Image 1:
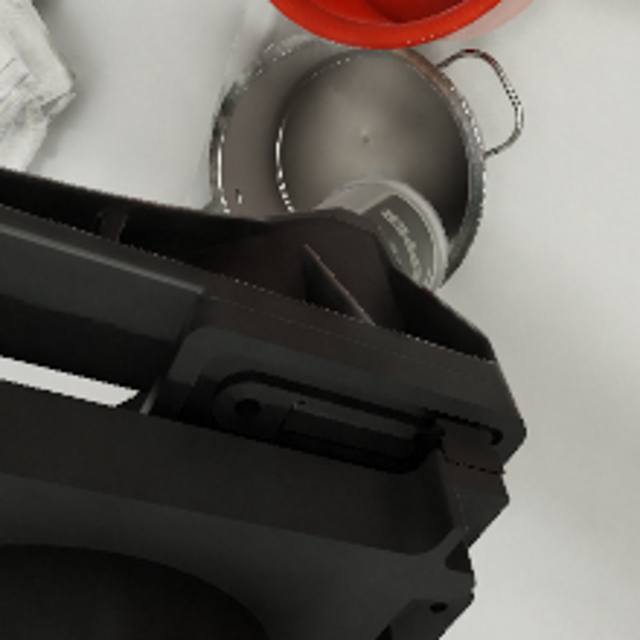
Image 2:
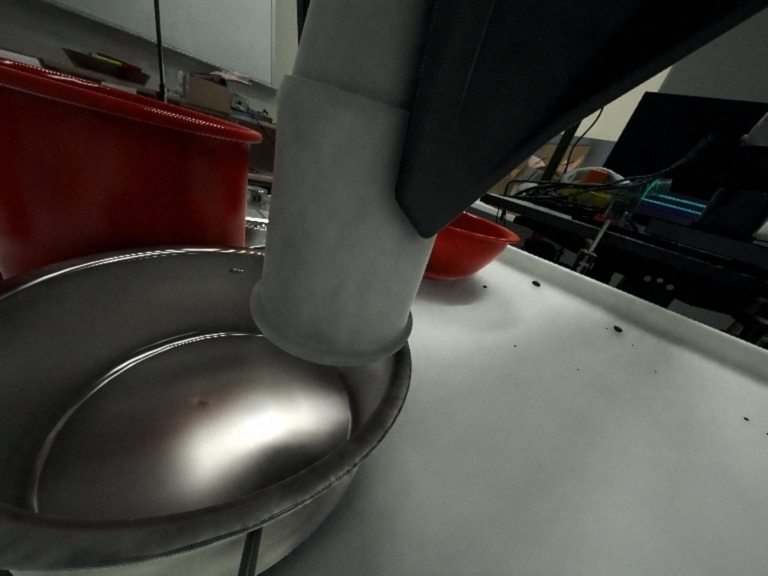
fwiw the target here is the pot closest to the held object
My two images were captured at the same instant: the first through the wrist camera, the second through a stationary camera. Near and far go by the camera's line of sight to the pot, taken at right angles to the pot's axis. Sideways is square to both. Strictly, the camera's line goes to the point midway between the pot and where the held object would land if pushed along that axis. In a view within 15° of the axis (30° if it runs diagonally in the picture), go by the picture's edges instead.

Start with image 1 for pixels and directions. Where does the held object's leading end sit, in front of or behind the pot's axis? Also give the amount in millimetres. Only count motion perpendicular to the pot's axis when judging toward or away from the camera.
in front, 3.6 mm
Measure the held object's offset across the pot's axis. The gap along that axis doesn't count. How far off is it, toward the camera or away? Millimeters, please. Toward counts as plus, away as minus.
+3.6 mm
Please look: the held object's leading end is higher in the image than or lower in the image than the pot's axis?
lower
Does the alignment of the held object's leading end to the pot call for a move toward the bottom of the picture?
no
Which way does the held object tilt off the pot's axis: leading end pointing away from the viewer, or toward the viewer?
toward
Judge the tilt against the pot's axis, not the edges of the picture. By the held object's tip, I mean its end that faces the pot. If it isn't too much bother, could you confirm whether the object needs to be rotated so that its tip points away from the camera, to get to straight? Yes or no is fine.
Yes
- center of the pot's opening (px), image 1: (336, 178)
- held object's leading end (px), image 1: (380, 245)
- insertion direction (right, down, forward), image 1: [0.34, -0.14, 0.93]
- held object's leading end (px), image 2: (336, 307)
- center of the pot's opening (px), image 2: (236, 315)
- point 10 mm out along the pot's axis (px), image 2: (237, 282)
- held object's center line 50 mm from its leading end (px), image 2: (380, 115)
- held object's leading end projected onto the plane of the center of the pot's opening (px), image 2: (333, 320)
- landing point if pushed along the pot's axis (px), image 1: (384, 241)
